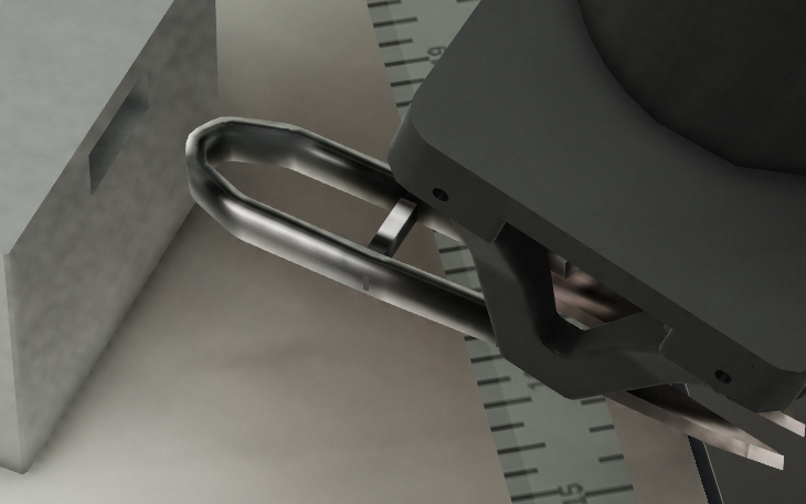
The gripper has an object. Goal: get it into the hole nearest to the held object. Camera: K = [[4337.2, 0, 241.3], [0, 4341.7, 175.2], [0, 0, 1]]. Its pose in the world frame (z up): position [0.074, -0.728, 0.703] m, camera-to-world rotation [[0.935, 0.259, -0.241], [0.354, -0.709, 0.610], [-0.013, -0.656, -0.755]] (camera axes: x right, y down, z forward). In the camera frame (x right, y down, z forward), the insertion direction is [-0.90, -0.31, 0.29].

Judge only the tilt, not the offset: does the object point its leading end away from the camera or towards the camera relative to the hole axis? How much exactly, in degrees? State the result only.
4° away

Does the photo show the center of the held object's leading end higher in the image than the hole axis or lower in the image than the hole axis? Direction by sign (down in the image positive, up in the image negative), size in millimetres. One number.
-1

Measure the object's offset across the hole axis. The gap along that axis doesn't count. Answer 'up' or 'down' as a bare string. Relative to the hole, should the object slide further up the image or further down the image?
down

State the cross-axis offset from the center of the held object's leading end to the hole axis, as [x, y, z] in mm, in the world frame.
[0.1, 0.7, -2.9]

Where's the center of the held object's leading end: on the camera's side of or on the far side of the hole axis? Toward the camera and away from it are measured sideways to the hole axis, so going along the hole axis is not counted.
camera's side

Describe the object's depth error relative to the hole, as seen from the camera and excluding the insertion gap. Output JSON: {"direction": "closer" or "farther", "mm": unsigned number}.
{"direction": "closer", "mm": 3}

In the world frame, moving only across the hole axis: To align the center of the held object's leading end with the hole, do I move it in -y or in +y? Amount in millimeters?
1 mm +y

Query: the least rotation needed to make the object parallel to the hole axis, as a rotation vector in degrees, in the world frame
[0, 0, 7]

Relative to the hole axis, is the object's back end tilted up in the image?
no

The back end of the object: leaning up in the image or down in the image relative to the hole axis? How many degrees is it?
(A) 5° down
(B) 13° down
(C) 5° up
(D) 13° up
A

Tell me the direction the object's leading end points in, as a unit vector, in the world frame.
[-0.98, 0.19, -0.01]

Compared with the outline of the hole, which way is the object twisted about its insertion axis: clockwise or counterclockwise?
It's twisted counterclockwise.

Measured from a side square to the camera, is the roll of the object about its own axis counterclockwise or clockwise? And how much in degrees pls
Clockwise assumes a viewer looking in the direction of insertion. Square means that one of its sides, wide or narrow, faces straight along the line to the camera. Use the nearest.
32° clockwise

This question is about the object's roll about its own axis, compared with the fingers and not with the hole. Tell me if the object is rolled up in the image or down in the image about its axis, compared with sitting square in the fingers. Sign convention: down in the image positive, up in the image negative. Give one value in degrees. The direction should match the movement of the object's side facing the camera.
1

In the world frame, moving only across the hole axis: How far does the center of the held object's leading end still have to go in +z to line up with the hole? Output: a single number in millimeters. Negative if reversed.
-3
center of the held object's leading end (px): [191, 148]
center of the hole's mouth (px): [119, 130]
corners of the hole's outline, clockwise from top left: [146, 65], [148, 107], [91, 196], [88, 155]
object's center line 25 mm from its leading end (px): [322, 207]
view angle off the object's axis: 68°
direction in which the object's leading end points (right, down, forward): [-0.85, -0.39, 0.36]
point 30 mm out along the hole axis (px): [284, 188]
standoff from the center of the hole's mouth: 14 mm
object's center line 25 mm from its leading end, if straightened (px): [331, 196]
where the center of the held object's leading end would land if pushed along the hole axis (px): [116, 122]
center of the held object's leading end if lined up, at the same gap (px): [194, 156]
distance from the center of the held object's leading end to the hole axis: 3 mm
